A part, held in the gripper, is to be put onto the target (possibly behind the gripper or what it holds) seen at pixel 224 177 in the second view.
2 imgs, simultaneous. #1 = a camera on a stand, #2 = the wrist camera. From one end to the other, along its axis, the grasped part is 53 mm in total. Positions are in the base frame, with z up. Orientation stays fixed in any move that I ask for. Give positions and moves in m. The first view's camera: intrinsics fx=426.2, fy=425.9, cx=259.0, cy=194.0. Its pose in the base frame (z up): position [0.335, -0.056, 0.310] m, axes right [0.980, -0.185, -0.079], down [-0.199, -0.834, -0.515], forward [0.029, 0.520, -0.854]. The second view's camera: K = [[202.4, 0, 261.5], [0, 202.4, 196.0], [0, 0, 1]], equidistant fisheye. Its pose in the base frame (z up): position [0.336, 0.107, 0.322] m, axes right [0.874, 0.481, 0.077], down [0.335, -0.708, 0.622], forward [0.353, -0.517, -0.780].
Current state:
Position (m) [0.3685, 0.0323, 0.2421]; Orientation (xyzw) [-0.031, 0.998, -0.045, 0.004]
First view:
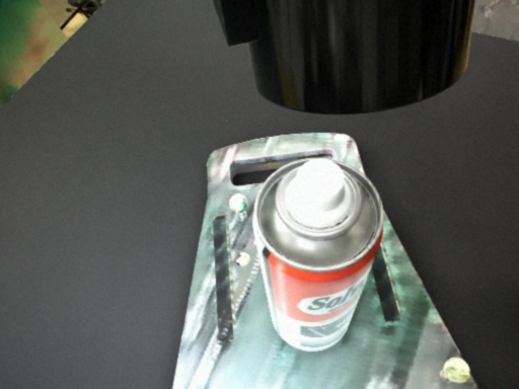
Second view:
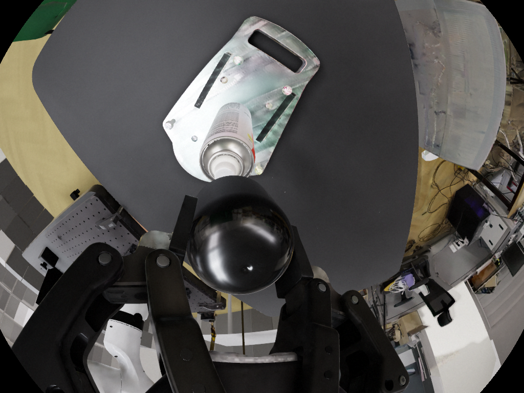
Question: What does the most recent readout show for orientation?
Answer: [-0.031, 0.998, -0.045, 0.004]
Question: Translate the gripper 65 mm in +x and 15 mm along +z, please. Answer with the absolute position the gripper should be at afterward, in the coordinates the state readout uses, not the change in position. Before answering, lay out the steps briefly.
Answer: Now at [0.3685, 0.0323, 0.2421]
Move by [0.0650, 0.0000, 0.0150]
x: 0.3685 + 0.0650 = 0.4335
y: 0.0323 + 0.0000 = 0.0323
z: 0.2421 + 0.0150 = 0.2571
=> [0.4335, 0.0323, 0.2571]
